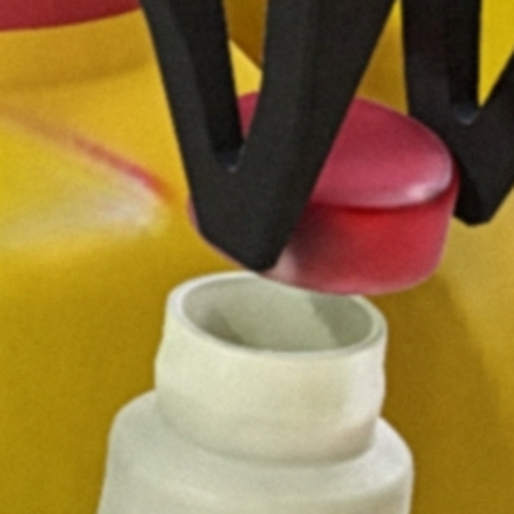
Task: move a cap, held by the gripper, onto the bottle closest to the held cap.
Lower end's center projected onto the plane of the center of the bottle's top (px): (302, 328)
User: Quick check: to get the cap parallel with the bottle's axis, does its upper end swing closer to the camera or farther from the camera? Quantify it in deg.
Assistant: Farther, 7.2°
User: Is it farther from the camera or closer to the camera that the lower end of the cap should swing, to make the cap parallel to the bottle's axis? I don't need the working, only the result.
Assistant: Closer
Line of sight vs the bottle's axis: 67.3°
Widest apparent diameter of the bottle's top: 220 px
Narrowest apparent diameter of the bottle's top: 84 px
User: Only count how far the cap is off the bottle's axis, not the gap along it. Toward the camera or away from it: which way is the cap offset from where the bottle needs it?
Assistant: Toward
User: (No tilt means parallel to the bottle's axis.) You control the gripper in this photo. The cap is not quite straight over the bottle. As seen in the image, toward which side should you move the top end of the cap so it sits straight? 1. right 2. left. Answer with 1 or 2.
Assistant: 2
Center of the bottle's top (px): (277, 312)
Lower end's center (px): (314, 227)
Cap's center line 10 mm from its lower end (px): (328, 168)
